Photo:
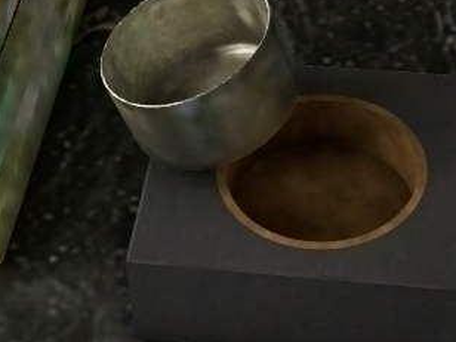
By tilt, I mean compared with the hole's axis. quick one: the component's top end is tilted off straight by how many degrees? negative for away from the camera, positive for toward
-1.7°
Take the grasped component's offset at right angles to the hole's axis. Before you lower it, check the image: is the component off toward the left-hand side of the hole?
Yes
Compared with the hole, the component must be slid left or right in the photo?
Right
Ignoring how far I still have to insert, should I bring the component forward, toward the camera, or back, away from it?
I should bring it forward.
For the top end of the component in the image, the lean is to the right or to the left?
left
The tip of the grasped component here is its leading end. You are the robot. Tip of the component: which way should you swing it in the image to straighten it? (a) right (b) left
b
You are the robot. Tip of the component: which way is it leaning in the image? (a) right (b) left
a
